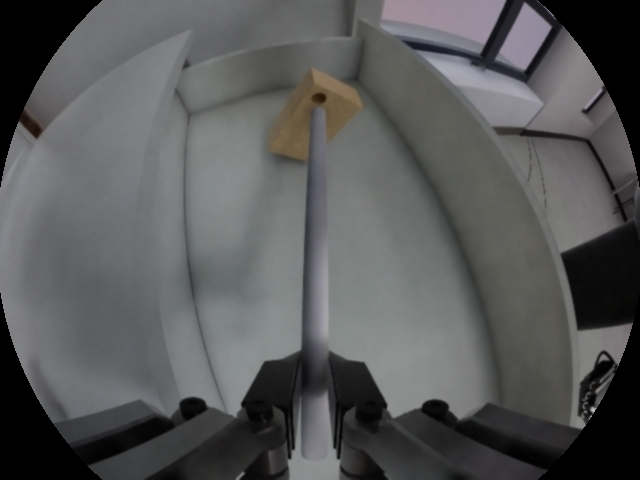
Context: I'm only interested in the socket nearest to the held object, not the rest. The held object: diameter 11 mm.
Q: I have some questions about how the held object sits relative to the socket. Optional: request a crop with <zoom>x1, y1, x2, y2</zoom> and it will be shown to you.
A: <zoom>260, 60, 360, 160</zoom>
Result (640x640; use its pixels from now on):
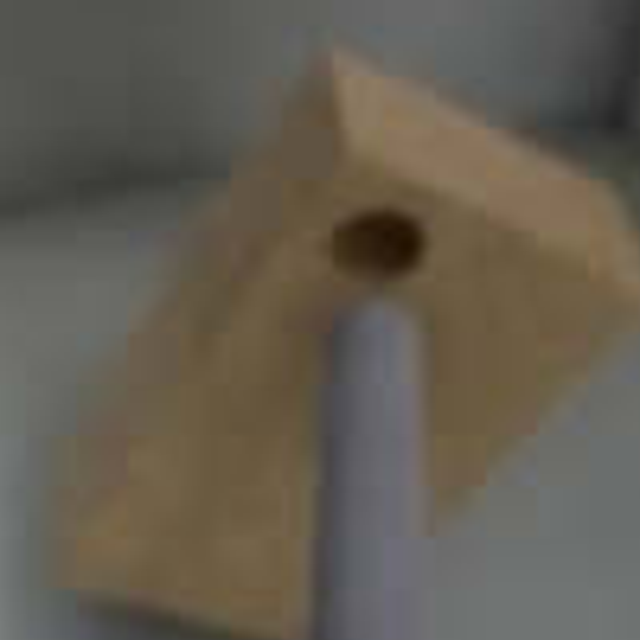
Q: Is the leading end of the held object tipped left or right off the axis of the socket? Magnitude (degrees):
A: right, 6 deg
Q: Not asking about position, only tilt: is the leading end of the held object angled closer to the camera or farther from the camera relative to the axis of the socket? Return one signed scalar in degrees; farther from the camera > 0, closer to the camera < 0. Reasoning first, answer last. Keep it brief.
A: If it were straight, the held object would be seen about 39° from end-on
It's seen about 31° from end-on
Its back end leans 39 - 31 = 8° closer to the camera, so its leading end points farther from the camera
So: 8
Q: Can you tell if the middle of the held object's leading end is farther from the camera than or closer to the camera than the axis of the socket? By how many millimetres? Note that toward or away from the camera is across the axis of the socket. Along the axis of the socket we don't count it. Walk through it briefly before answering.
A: Leading end at [372, 328], socket at [377, 247]
Gap along the axis ≈ 11.2 mm
Pushed straight in, it lands at [362, 278]
Its miss has a component of 27.6 px farther from the camera
Scale that way ≈ 5.92 px/mm
Offset = 27.6 / 5.92 = 4.7 mm
So: farther, 4.7 mm
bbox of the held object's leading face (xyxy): [329, 292, 416, 363]
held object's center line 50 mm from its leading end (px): [367, 578]
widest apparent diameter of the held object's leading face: 87 px
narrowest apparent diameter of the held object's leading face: 70 px
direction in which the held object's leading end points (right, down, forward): [0.00, -0.90, 0.44]
